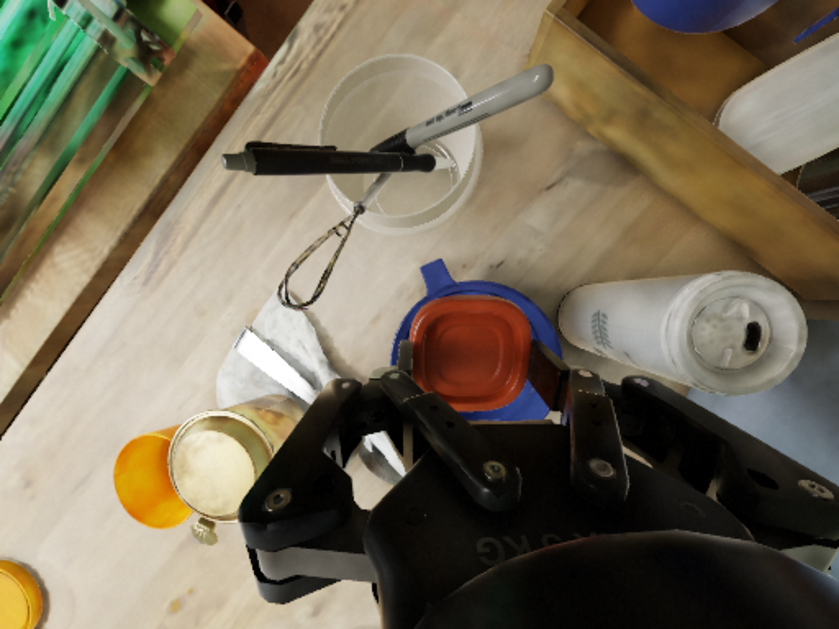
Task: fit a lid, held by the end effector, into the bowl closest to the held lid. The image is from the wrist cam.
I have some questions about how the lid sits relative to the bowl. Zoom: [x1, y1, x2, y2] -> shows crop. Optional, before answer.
[260, 170, 630, 540]
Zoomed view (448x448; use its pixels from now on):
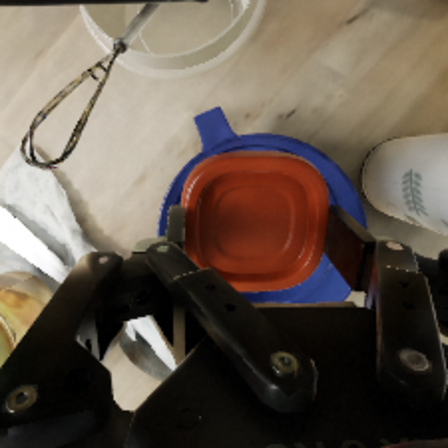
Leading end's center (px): (252, 220)
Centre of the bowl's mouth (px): (259, 237)
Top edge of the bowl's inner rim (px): (260, 137)
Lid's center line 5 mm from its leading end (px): (254, 225)
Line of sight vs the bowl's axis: 15°
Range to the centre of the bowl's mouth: 18.2 cm
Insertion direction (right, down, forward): [0.08, -0.06, 0.99]
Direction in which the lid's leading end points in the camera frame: [-0.02, -0.26, 0.97]
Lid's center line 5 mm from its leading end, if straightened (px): (253, 223)
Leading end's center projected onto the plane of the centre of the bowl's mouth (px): (250, 216)

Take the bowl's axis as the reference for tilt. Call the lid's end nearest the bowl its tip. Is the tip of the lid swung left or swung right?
It's swung left.

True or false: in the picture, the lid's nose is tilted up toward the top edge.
True

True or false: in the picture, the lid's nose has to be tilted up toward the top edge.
False

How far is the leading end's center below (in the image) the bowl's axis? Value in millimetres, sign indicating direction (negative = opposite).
-11
